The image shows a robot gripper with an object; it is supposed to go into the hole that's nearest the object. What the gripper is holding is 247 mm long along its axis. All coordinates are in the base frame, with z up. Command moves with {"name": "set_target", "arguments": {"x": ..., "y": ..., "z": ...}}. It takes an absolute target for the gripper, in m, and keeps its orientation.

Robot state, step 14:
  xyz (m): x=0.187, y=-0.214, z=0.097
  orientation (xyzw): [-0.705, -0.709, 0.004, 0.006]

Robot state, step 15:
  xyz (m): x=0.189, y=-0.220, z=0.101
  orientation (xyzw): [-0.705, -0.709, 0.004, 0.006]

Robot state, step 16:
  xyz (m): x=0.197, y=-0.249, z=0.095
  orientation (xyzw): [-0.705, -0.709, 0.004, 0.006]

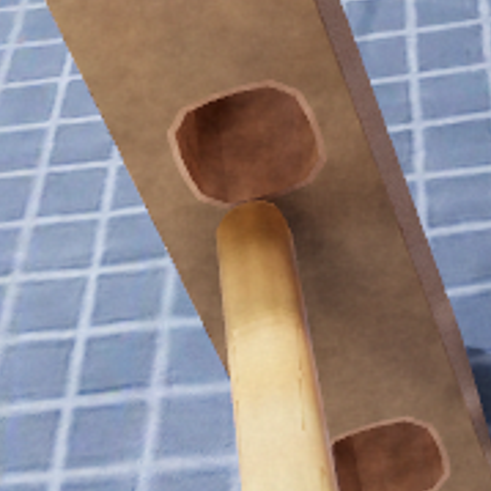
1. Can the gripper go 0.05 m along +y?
{"name": "set_target", "arguments": {"x": 0.197, "y": -0.199, "z": 0.095}}

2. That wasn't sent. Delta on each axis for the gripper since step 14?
x=0.010, y=-0.035, z=-0.002
